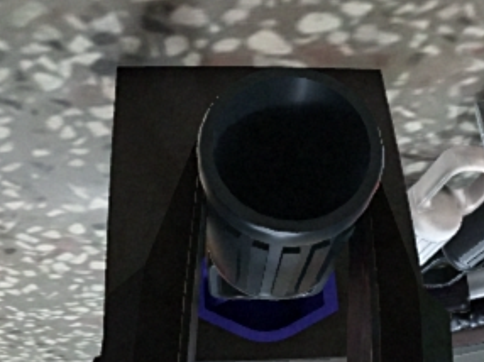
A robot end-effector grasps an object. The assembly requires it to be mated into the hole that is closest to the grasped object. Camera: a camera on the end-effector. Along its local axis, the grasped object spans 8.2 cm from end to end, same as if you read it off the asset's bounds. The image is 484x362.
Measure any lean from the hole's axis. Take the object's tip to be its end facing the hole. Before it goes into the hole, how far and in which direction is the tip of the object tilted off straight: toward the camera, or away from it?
10° away from the camera
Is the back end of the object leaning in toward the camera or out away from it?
toward
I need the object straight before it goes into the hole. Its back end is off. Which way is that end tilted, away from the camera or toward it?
Toward the camera.
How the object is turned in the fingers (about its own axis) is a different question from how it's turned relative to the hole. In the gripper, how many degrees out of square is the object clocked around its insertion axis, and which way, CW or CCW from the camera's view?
4° CCW
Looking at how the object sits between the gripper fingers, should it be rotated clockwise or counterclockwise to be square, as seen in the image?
Clockwise
